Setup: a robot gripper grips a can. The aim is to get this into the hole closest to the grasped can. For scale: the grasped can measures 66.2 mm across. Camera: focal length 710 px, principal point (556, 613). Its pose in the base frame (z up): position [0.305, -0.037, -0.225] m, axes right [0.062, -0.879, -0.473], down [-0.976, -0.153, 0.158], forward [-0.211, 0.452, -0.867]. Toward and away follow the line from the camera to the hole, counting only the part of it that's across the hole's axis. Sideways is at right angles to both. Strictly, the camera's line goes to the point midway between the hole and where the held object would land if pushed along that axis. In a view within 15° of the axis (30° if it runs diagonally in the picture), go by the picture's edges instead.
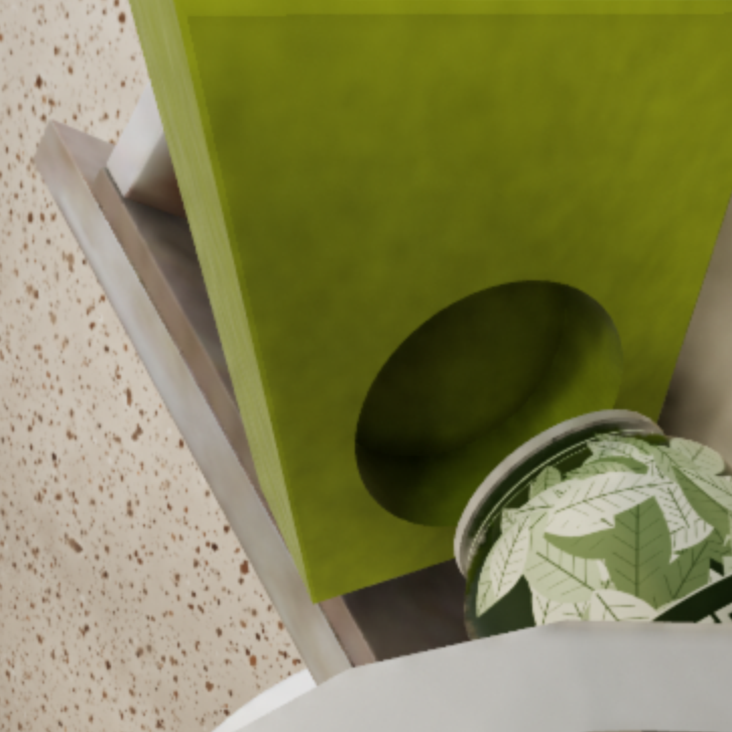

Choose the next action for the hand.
Shift the can 4.2 mm to the near side. Then guide it straight in.

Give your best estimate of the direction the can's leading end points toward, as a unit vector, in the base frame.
[0.62, 0.74, -0.25]

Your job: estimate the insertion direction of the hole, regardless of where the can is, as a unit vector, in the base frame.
[0.61, 0.74, -0.27]

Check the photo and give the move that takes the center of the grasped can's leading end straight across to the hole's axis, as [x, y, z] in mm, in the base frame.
[1.5, 0.2, 4.0]

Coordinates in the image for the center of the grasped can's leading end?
(562, 505)

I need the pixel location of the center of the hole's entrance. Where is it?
(497, 420)

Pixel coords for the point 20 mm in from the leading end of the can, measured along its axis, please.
(608, 570)

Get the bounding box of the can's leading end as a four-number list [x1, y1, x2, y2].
[453, 407, 663, 585]

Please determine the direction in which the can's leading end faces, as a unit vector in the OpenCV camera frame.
[-0.49, -0.76, 0.42]

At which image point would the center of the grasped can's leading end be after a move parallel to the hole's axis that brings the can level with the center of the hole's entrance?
(507, 428)

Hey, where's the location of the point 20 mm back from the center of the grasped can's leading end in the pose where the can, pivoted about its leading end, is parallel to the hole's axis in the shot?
(607, 569)
